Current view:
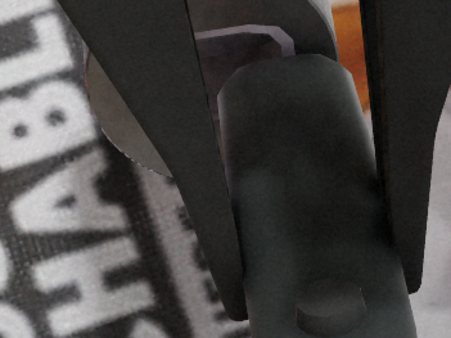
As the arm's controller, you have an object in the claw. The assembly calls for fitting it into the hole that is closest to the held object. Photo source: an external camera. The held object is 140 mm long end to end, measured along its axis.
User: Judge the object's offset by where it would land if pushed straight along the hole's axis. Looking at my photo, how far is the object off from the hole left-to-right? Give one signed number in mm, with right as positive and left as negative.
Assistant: +12.5 mm

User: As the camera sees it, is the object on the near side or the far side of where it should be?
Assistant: the far side

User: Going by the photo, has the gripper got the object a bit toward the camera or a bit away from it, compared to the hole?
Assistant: A bit away from the camera, 2.7 mm.
